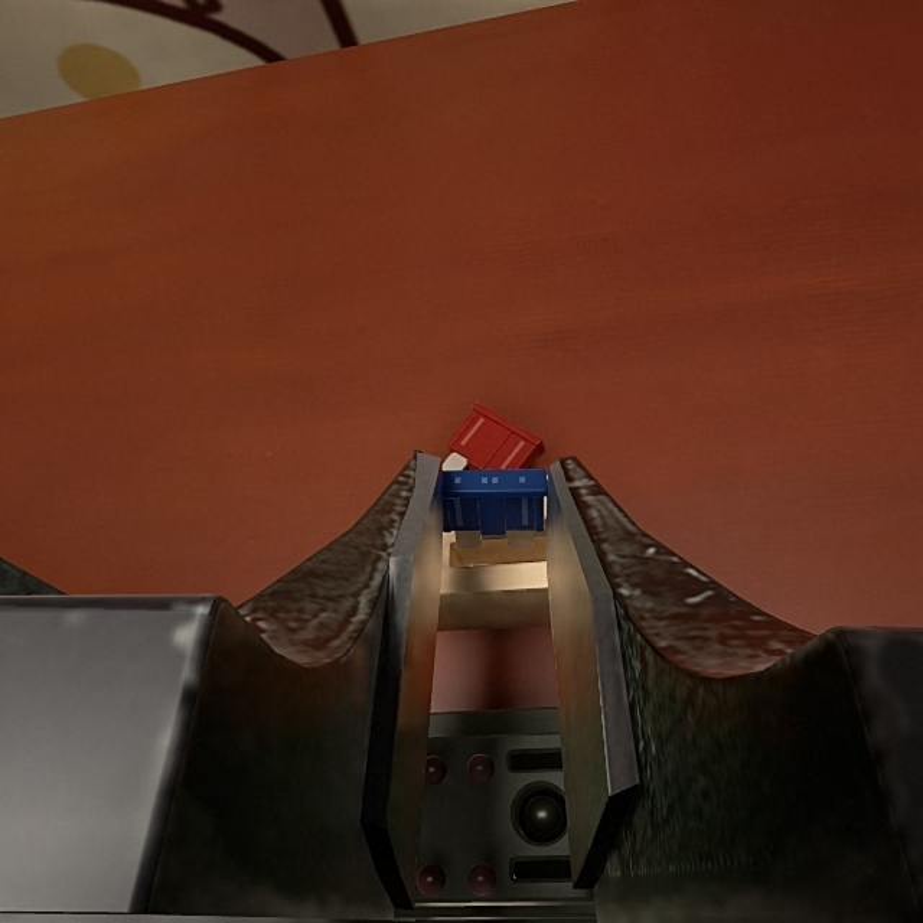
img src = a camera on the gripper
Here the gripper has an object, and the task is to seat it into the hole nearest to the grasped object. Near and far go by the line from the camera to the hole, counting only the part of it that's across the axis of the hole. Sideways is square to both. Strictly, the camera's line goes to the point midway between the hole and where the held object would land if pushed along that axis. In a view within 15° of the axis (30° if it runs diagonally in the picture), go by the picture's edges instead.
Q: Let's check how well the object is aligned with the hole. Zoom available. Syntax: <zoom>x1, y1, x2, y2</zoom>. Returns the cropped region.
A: <zoom>390, 450, 560, 620</zoom>
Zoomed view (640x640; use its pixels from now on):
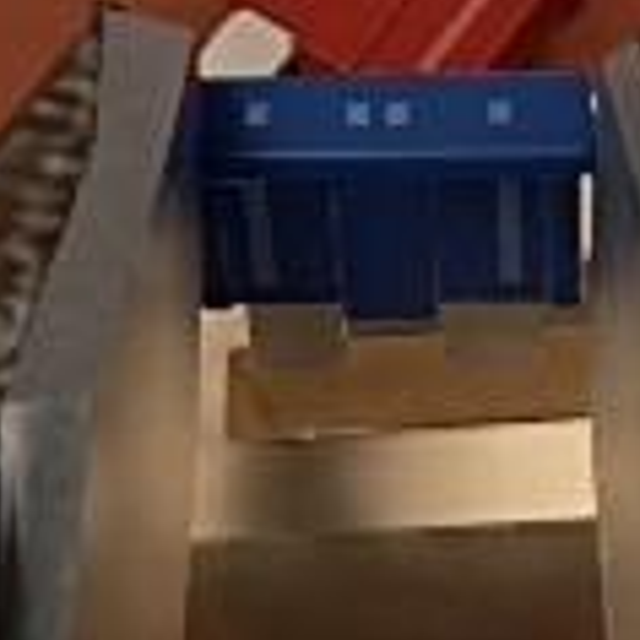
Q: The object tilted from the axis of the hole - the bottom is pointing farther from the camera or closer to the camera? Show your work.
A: Bottom at (398, 364)
10 mm back along its center line: (388, 242)
If it were straight, that would be at (360, 282)
The difference has a component of 27.1 px farther from the camera
At about 18.89 px/mm, that's 27.1 / 18.89 = 1.4 mm
Its upper end leans asin(1.4 / 10) = 8° that way, so its bottom points closer to the camera
=> closer
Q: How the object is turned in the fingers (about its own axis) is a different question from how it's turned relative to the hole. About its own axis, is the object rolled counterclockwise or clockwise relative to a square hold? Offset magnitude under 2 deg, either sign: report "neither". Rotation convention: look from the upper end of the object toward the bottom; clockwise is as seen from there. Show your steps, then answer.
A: Across its bottom, its midline runs from (256, 365) to (540, 363)
Square in the fingers, that would run from (256, 368) to (540, 361)
So it's rolled about 1° clockwise
=> neither
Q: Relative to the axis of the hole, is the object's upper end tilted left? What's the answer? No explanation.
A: no
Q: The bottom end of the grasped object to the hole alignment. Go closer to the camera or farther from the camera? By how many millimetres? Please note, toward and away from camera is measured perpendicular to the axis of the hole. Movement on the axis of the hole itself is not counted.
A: closer, 0.2 mm
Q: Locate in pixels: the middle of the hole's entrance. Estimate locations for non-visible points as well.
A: (413, 382)
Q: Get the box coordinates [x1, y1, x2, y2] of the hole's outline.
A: [223, 321, 606, 442]
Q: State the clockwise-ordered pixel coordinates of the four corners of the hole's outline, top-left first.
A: (226, 347), (603, 321), (606, 418), (223, 442)
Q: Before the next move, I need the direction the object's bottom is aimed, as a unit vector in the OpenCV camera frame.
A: [0.07, 0.65, 0.76]
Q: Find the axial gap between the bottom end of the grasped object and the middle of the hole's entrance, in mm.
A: 2.3 mm
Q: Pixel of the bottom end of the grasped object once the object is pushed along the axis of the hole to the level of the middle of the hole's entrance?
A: (406, 382)
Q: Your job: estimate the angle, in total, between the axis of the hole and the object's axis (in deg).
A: 14 deg
